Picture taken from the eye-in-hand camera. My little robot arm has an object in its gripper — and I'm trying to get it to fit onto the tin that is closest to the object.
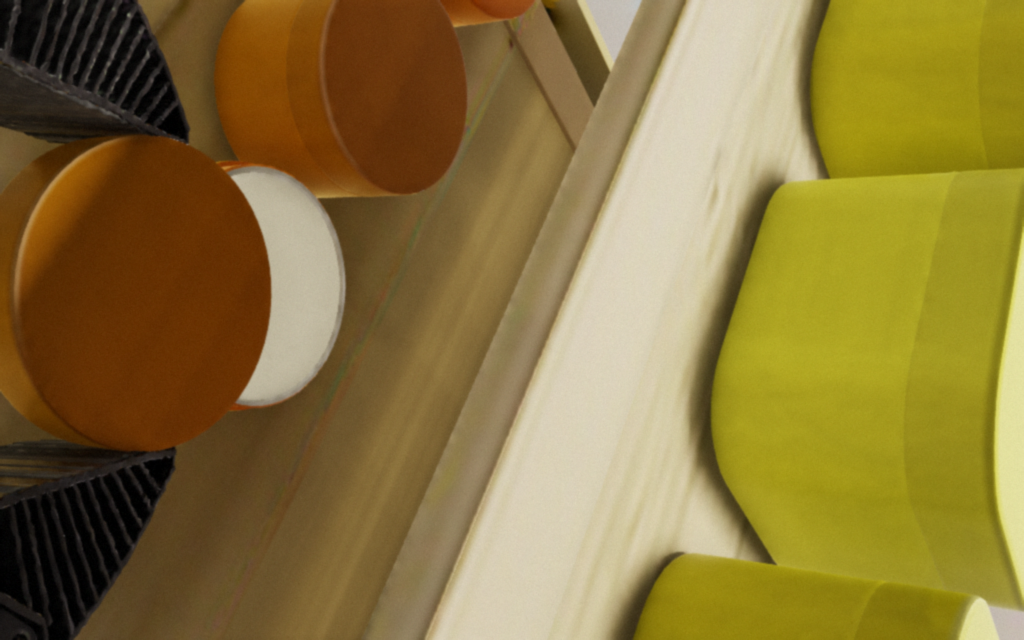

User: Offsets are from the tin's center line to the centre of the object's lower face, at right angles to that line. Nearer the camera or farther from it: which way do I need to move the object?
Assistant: Farther from it.
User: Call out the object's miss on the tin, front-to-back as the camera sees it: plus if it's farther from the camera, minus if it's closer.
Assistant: -41.1 mm
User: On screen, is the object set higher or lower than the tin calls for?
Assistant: lower
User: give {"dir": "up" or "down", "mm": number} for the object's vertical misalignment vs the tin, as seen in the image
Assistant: {"dir": "down", "mm": 1.7}
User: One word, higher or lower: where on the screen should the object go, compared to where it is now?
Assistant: higher
